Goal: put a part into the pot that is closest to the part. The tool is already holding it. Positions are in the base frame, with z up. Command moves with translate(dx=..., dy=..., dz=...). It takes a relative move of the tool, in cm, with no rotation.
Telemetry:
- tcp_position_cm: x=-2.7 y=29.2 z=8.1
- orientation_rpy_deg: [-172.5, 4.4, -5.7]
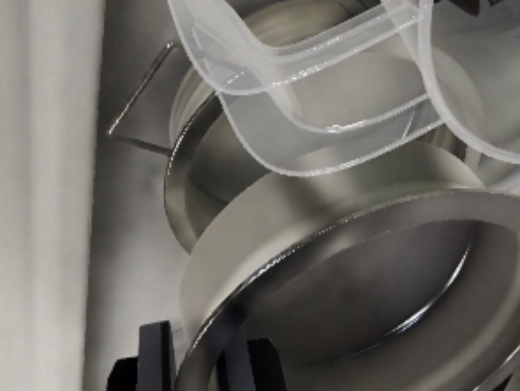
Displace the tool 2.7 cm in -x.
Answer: translate(dx=-2.7, dy=0.0, dz=0.0)
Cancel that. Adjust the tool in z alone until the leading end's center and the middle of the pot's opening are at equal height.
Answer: translate(dx=0.0, dy=0.0, dz=-3.0)
